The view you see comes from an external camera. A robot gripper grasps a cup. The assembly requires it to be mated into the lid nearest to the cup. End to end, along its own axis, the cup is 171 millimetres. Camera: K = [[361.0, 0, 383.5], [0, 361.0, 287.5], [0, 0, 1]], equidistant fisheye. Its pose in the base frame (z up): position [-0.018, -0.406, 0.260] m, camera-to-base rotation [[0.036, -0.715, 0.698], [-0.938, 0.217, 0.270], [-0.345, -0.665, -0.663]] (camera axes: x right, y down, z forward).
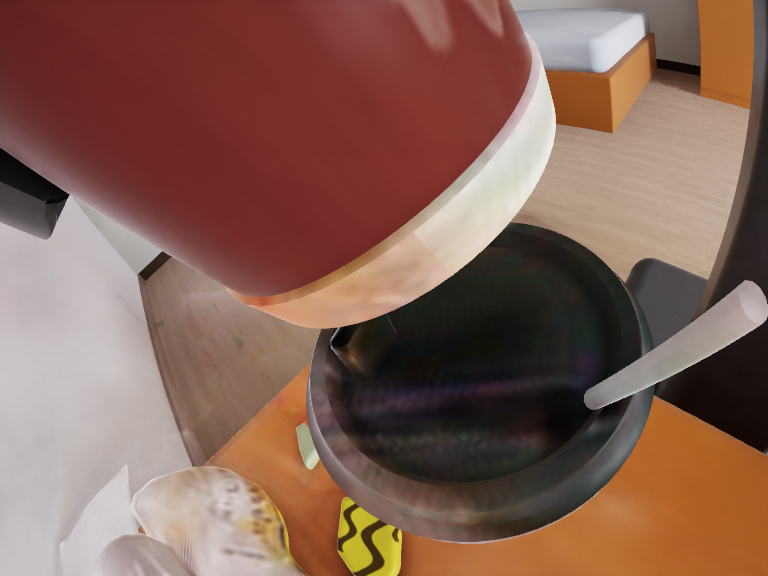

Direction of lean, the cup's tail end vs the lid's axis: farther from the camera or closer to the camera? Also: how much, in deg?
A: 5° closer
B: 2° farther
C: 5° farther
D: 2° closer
A
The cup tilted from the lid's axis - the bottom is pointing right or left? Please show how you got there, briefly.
Bottom at (383, 168)
30 mm back along its center line: (267, 45)
If it were straight, that would be at (315, 15)
The difference has a component of 55.2 px left
At about 6.57 px/mm, that's 55.2 / 6.57 = 8.4 mm
Its tail end leans asin(8.4 / 30) = 16° that way, so its bottom points right
Final answer: Right
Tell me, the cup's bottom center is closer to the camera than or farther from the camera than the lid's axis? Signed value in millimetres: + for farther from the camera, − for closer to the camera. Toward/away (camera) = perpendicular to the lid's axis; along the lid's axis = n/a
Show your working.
Bottom at (383, 168), lid at (465, 330)
Gap along the axis ≈ 38.9 mm
Pushed straight in, it lands at (437, 304)
Its miss has a component of 33.3 px farther from the camera
Scale that way ≈ 3.2 px/mm
Offset = 33.3 / 3.2 = 10.4 mm
Final answer: 10.4
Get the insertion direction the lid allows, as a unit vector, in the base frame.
[0.00, 0.00, -1.00]
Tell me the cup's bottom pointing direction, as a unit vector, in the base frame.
[0.13, -0.26, -0.96]
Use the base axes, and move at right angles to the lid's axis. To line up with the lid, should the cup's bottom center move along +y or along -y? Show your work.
Move right ≈ 4.3 mm, along [0.17, -0.99, 0.00]
Move farther from the camera ≈ -10.4 mm, along [0.99, 0.17, 0.00]
y: 4.3 × -0.99 + -10.4 × 0.17 = -6.0 mm
Final answer: -y
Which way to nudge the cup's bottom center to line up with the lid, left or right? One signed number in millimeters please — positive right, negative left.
4.3
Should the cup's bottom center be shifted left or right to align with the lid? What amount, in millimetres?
Right, 4.3 mm
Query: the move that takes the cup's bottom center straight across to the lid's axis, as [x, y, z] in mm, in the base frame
[-9.5, -6.0, 0.0]
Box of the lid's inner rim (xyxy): [325, 230, 620, 484]
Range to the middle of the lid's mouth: 8.4 cm
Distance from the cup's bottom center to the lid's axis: 11.3 mm
